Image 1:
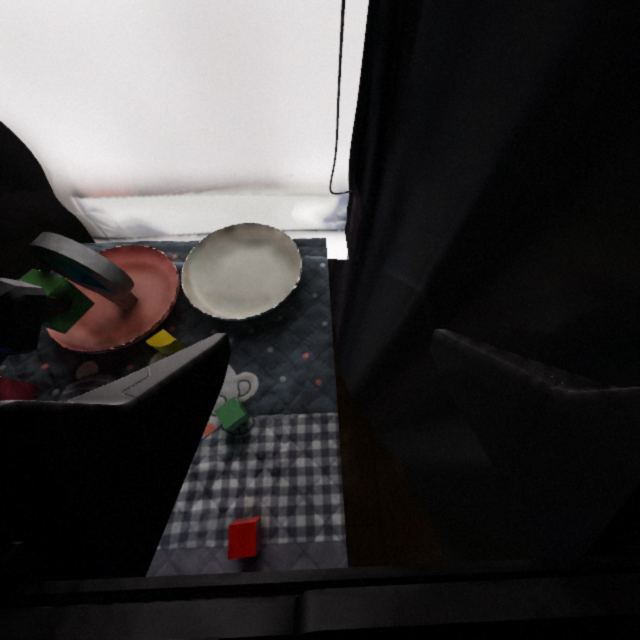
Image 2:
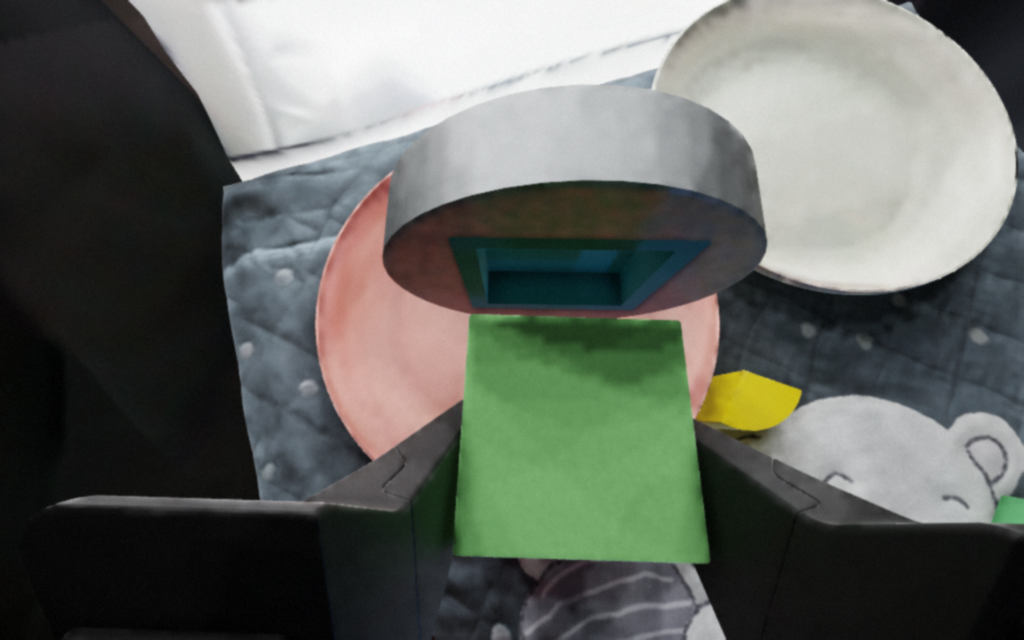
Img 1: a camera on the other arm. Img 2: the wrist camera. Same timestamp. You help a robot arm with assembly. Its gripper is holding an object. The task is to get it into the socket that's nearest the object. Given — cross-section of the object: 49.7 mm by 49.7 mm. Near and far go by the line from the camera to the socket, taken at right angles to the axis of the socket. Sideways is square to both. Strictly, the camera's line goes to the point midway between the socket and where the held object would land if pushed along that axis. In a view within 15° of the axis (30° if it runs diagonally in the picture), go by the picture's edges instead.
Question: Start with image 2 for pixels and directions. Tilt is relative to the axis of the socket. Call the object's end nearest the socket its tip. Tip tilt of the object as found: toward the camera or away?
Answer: As found, the tip is tilted 6.1° away from the camera.
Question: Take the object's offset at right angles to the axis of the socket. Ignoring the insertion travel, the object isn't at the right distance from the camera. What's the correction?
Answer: Move it farther from the camera.
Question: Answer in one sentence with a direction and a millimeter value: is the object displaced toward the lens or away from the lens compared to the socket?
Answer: It is displaced 4 mm toward the lens.
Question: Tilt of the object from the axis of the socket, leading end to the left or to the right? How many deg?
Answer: 0.0°
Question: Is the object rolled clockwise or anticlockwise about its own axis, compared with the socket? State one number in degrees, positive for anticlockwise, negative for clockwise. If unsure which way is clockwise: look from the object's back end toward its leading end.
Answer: -0.3
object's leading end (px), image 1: (65, 286)
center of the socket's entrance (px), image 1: (80, 276)
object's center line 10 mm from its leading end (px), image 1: (59, 292)
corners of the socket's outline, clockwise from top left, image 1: (46, 258), (80, 268), (110, 291), (79, 282)
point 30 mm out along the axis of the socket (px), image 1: (64, 294)
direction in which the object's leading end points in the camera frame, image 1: [0.30, -0.80, 0.52]
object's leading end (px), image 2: (561, 345)
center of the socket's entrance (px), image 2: (562, 282)
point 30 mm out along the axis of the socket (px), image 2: (564, 378)
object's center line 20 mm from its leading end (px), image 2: (562, 415)
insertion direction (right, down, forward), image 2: [0.02, -0.97, 0.24]
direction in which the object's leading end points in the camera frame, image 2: [0.03, -0.94, 0.34]
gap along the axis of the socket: 21 mm
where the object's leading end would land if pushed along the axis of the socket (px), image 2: (560, 278)
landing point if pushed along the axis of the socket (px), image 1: (76, 273)
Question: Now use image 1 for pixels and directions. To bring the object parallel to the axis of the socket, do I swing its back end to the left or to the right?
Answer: right
